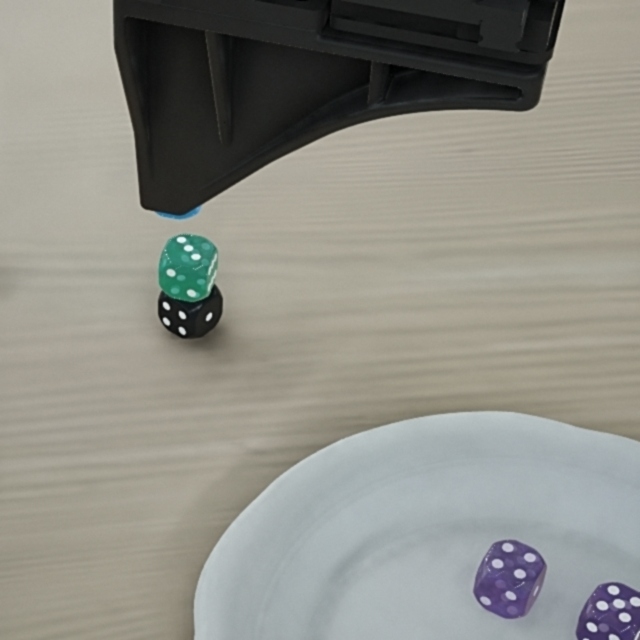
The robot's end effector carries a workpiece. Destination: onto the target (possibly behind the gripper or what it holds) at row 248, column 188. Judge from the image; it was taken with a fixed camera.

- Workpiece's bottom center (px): [177, 204]
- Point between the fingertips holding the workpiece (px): [173, 192]
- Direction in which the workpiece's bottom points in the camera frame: [-0.05, 0.74, 0.67]
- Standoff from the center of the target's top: 14.5 mm
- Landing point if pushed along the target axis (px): [177, 245]

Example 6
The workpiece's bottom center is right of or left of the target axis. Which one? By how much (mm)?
3.2 mm left

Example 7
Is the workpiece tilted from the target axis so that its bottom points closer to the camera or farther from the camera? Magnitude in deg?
0°

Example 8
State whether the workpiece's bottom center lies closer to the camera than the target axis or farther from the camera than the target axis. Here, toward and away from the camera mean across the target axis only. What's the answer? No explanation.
Farther
